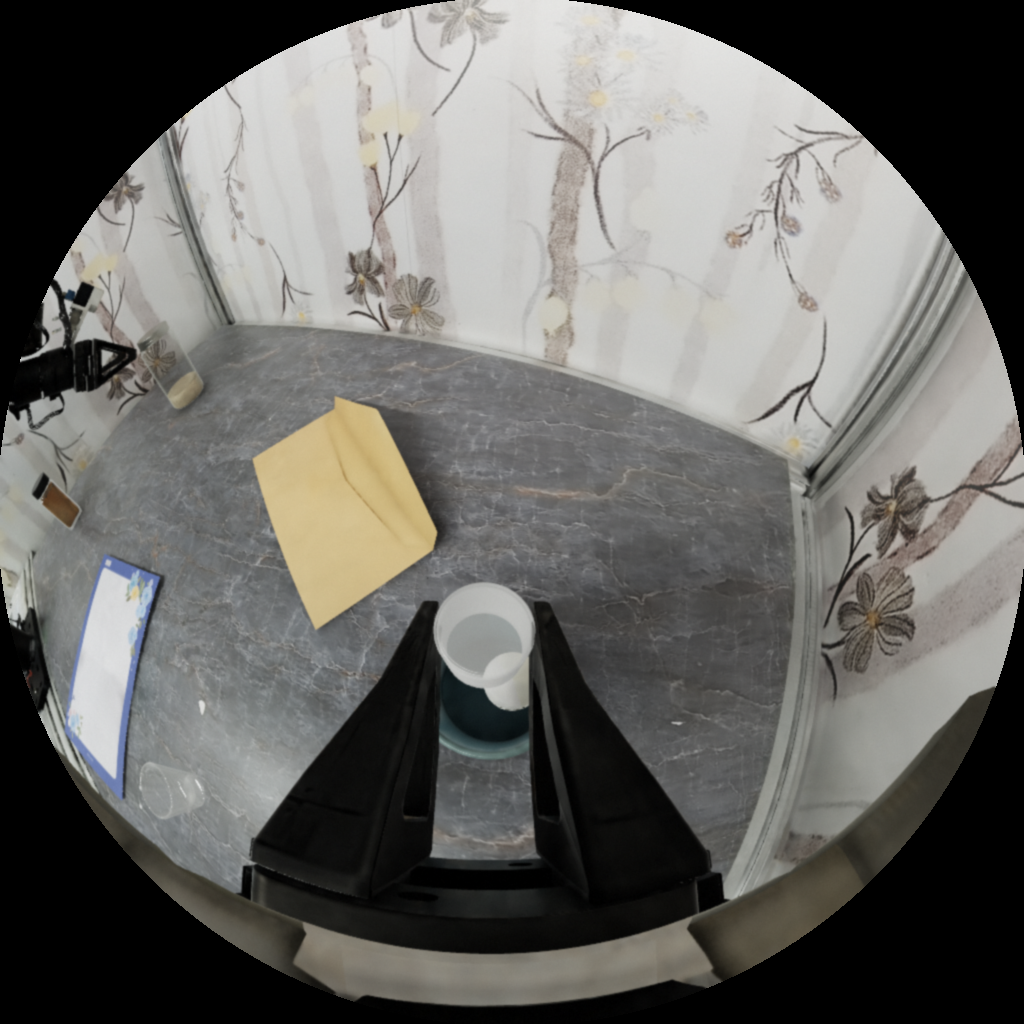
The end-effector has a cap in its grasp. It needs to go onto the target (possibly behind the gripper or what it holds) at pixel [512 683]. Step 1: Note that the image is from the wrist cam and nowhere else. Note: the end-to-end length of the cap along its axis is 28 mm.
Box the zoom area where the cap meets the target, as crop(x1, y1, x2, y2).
crop(430, 580, 600, 750)
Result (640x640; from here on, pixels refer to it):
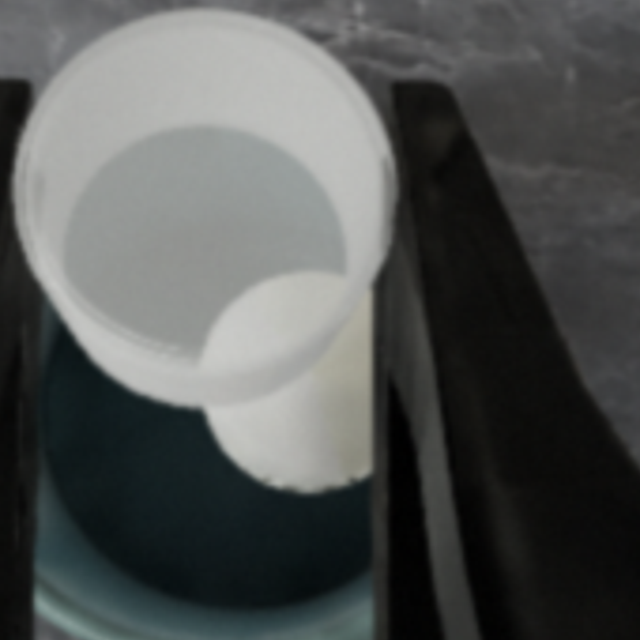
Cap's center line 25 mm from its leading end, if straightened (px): (180, 193)

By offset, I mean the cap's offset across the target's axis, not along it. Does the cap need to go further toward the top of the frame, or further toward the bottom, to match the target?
Further toward the bottom

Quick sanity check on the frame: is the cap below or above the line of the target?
Above
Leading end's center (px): (204, 259)
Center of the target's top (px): (309, 388)

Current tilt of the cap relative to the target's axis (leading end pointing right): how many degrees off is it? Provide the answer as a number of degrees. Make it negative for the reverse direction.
-4

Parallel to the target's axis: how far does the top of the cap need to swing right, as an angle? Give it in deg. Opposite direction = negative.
-4

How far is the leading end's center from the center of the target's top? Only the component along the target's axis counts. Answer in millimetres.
Hard to tell when looking along the axis: about 19 to 34 mm. A look from the side would settle it.
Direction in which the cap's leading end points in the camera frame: [-0.07, 0.54, 0.84]
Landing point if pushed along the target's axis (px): (221, 305)
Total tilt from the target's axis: 4°
